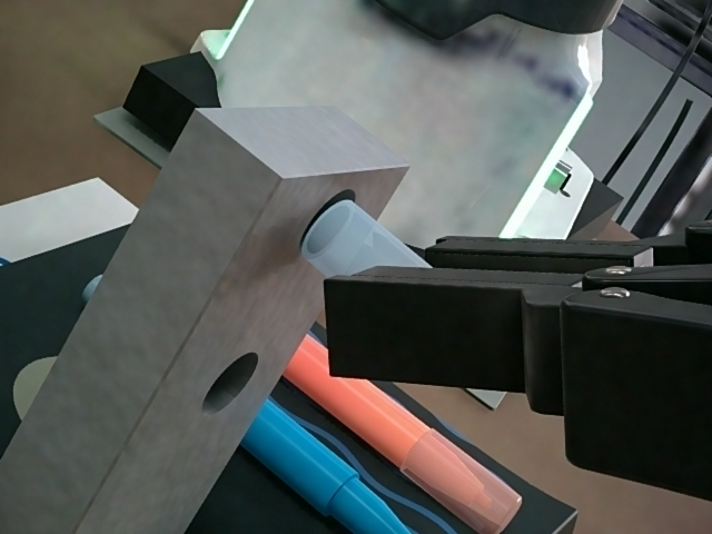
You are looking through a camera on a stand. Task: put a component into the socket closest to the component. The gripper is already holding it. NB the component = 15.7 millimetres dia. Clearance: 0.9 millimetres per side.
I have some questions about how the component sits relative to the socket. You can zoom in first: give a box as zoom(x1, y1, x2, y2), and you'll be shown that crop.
zoom(260, 160, 390, 290)
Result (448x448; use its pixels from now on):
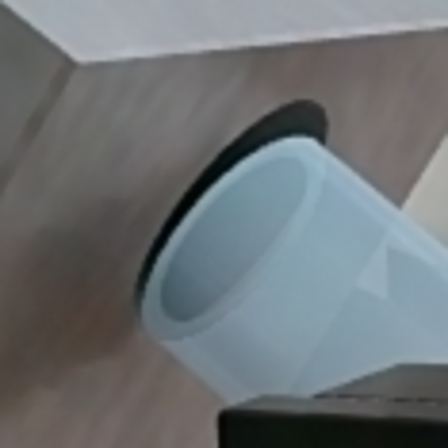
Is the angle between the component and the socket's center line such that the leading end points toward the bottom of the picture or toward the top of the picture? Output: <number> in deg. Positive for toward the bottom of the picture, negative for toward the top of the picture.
-2
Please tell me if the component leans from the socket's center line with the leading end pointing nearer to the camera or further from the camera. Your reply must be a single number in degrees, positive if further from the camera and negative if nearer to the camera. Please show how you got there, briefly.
If it were straight, the component would be seen about 70° from end-on
It's seen about 66° from end-on
Its back end leans 70 - 66 = 4° nearer to the camera, so its leading end points further from the camera
=> 4
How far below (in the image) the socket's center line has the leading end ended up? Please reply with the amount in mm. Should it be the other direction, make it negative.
0.9
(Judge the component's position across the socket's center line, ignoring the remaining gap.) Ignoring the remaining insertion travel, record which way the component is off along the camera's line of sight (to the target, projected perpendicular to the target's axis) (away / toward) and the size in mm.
Toward, 1.6 mm
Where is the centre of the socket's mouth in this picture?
(230, 217)
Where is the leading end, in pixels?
(234, 239)
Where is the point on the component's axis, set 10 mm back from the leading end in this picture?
(351, 339)
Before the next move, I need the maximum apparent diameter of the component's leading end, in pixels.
255 px
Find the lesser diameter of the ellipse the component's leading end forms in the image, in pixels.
102 px
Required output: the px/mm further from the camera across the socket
5.7
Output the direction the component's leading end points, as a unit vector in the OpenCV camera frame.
[-0.70, -0.60, 0.38]
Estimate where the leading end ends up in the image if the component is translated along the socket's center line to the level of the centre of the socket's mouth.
(214, 223)
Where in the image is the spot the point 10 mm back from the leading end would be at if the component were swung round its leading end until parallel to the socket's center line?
(357, 337)
